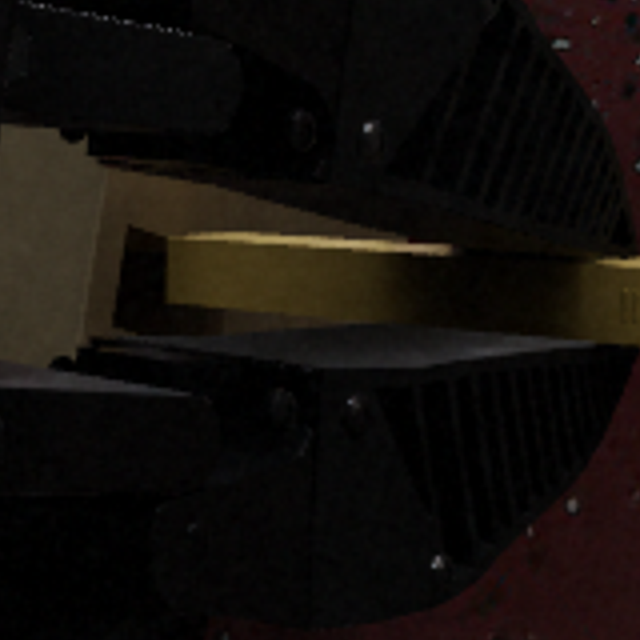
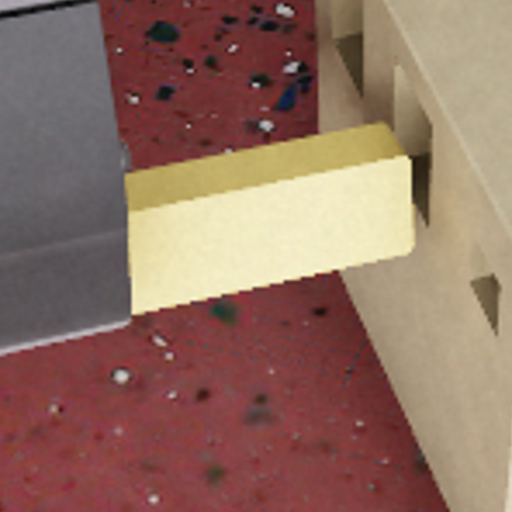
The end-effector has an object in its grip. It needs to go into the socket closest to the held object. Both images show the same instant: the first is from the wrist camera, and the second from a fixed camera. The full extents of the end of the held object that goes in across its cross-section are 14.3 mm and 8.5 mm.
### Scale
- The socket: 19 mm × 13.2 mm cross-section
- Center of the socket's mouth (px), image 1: [165, 289]
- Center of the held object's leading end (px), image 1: [199, 266]
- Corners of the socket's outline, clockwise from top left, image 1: [127, 224], [216, 254], [203, 350], [111, 327]
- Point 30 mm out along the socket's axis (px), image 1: [340, 300]
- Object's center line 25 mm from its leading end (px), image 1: [339, 277]
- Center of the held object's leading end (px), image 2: [400, 186]
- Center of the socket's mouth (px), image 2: [412, 143]
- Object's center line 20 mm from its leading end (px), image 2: [245, 219]
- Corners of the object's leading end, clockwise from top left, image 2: [387, 121], [410, 154], [413, 252], [391, 217]
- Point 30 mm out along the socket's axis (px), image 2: [179, 202]
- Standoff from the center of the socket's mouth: 2.8 mm
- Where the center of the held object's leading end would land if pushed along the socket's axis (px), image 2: [422, 181]
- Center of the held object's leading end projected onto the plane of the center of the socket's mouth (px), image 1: [184, 265]
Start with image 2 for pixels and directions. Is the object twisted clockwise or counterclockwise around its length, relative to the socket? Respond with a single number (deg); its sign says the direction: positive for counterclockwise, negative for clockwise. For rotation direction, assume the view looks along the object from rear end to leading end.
14
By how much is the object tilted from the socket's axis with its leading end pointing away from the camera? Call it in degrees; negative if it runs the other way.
1
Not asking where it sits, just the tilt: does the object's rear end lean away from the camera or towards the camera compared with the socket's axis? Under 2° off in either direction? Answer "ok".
ok
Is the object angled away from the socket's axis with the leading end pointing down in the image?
Yes
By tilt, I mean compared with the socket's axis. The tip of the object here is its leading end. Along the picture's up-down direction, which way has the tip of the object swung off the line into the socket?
Downward
